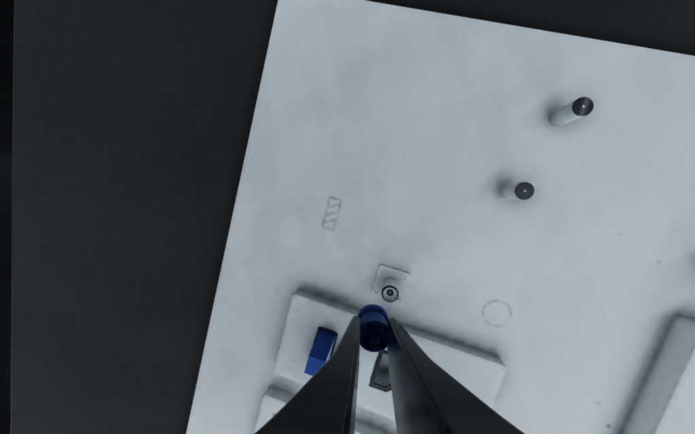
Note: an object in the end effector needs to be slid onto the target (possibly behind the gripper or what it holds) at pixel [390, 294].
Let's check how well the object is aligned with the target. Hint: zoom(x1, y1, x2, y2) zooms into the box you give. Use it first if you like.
zoom(330, 270, 430, 370)
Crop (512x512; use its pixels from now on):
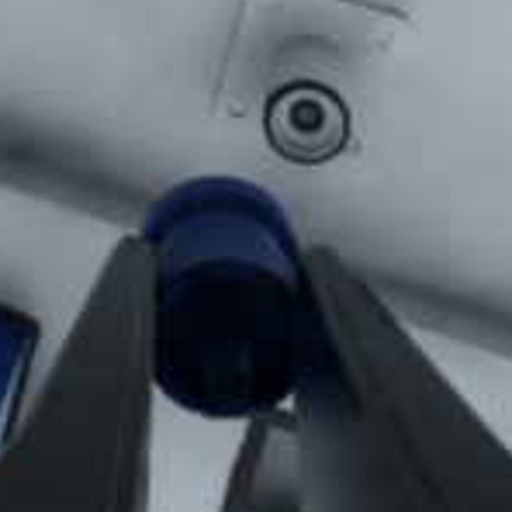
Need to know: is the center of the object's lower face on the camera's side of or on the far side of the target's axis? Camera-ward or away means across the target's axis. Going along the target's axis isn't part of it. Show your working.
Leading end at (217, 250), target at (306, 124)
Gap along the axis ≈ 14.4 mm
Pushed straight on, it lands at (229, 183)
Its miss has a component of 71.5 px away from the camera
Scale that way ≈ 9.91 px/mm
Offset = 71.5 / 9.91 = 7.2 mm
Answer: far side
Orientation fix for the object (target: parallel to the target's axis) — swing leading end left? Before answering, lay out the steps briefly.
Leading end at (217, 250)
20 mm back along its center line: (230, 381)
If it were straight, that would be at (195, 374)
The difference has a component of 35.4 px right
At about 13.78 px/mm, that's 35.4 / 13.78 = 2.6 mm
Its back end leans asin(2.6 / 20) = 7° that way, so its leading end points left
Answer: no
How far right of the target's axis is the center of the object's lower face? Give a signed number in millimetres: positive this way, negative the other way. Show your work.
Leading end at (217, 250), target at (306, 124)
Gap along the axis ≈ 14.4 mm
Pushed straight on, it lands at (229, 183)
Its miss has a component of 69.8 px left
Scale that way ≈ 10.42 px/mm
Offset = 69.8 / 10.42 = 6.7 mm
Answer: -6.7
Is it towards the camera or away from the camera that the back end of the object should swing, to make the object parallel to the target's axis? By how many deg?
0°
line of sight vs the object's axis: 27°
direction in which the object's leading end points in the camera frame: [0.05, -0.11, 0.99]
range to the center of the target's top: 14.1 cm
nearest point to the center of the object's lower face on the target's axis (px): (303, 185)
